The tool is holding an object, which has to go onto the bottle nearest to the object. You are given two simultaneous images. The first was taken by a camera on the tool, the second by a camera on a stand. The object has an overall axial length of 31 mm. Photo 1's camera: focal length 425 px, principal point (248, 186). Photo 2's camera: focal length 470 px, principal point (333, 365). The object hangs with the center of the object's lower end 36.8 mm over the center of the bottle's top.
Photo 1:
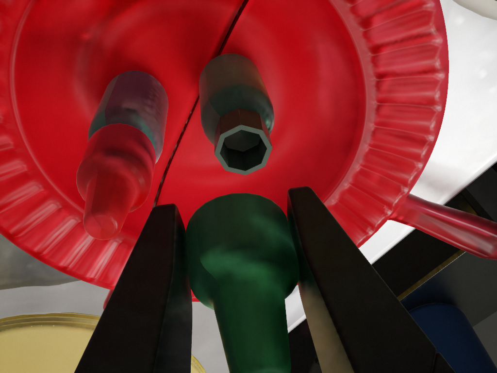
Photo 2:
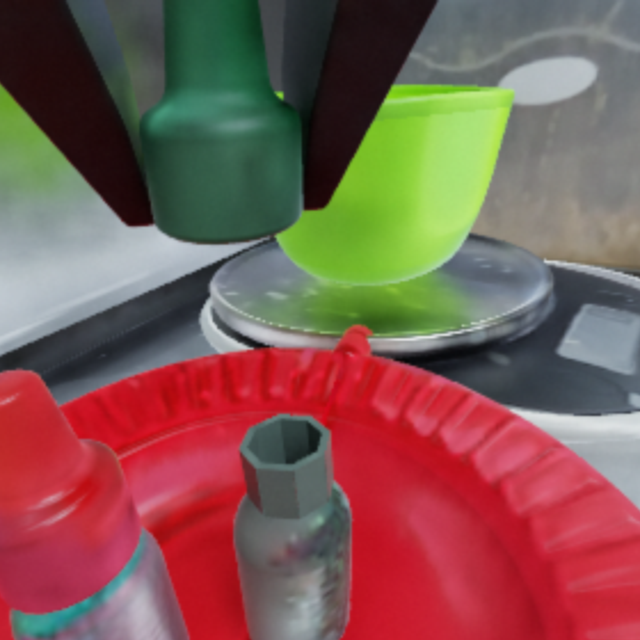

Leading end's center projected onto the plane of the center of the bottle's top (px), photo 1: (230, 140)
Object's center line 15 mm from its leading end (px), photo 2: (214, 98)
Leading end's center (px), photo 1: (236, 227)
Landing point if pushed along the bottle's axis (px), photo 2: (264, 430)
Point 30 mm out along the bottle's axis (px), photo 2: (262, 273)
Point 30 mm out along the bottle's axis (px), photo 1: (251, 219)
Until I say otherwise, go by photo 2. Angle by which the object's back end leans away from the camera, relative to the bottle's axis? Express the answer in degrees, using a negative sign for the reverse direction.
-6
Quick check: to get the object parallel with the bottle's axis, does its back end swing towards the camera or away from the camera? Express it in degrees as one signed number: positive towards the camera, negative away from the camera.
-6
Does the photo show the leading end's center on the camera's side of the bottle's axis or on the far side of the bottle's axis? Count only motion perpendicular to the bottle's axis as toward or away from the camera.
Far side
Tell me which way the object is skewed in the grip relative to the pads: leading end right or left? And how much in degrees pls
0°
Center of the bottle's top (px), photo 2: (284, 440)
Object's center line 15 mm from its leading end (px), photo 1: (243, 290)
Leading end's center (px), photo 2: (231, 220)
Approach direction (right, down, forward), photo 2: [0.05, 0.87, 0.49]
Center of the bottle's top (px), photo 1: (243, 150)
